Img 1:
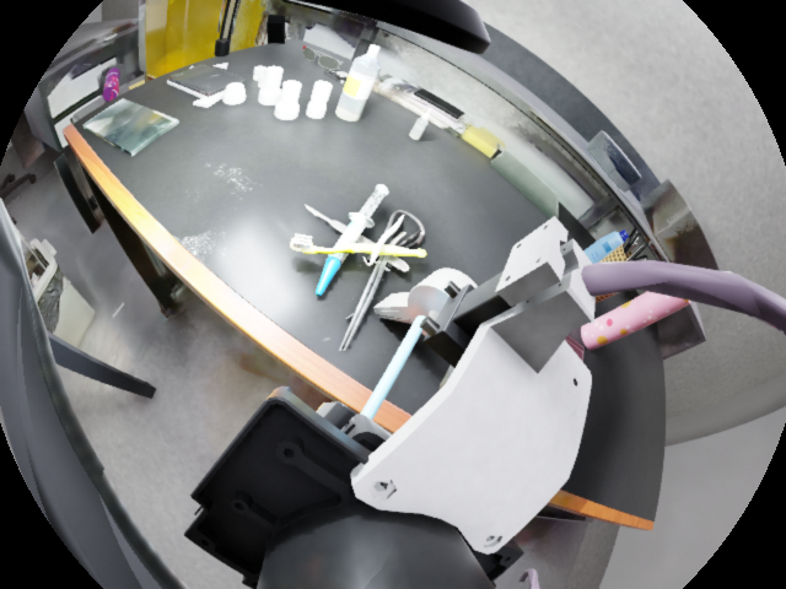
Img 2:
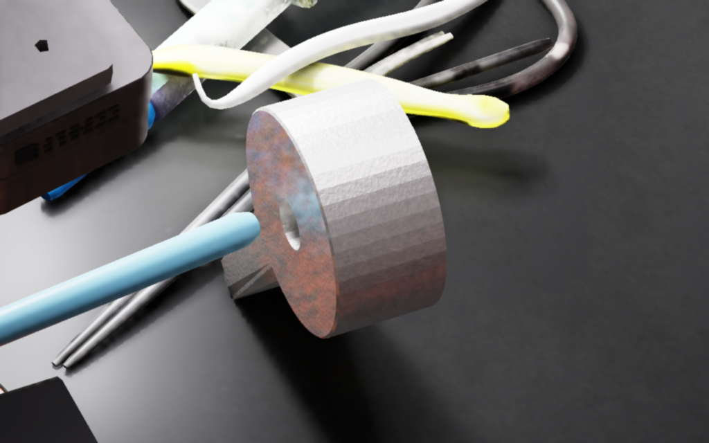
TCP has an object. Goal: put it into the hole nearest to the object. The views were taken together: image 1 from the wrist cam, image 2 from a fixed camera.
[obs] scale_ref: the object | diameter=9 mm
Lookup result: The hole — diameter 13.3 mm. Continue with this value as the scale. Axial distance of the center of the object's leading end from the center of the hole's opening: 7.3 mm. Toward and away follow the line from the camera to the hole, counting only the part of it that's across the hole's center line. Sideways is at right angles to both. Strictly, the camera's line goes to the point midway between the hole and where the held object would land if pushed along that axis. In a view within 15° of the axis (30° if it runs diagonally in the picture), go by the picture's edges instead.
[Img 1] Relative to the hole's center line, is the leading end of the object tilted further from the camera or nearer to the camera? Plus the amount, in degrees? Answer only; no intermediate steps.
Further, 9°
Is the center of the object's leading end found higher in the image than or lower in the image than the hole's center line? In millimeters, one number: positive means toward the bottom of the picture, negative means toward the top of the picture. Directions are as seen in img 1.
-6.6
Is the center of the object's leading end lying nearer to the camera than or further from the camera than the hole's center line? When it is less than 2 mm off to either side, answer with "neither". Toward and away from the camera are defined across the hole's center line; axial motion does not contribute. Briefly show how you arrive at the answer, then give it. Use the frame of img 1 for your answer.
Img 1: leading end at [422, 318], hole at [435, 317]
Img 2: leading end at [252, 225], hole at [289, 224]
Let g be the gap along the axis, d the offset away from img 1's camera, and s the offset downward in img 1
s ≈ -6.6 mm
In img 1 it looks 8.2 mm out along the axis: 0.79 g + 0.62 d + 0.01 s = 8.2
In img 2 it looks -2.4 mm across the axis (down is positive): 0.64 d + 0.77 s = -2.4
Solving: g = 7.2 mm, d = 4.2 mm
=> Further
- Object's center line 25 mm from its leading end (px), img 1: [410, 340]
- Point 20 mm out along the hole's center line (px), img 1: [420, 331]
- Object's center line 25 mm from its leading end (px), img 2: [170, 258]
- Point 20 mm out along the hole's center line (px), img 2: [213, 246]
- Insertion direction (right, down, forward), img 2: [0.92, -0.27, 0.30]
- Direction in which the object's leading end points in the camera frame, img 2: [0.77, -0.32, 0.55]
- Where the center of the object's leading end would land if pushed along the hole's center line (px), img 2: [279, 217]
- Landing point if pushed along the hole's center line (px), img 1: [427, 313]
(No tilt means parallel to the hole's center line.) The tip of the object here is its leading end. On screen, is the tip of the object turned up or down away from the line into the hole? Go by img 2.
up
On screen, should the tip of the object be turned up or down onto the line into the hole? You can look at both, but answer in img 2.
down
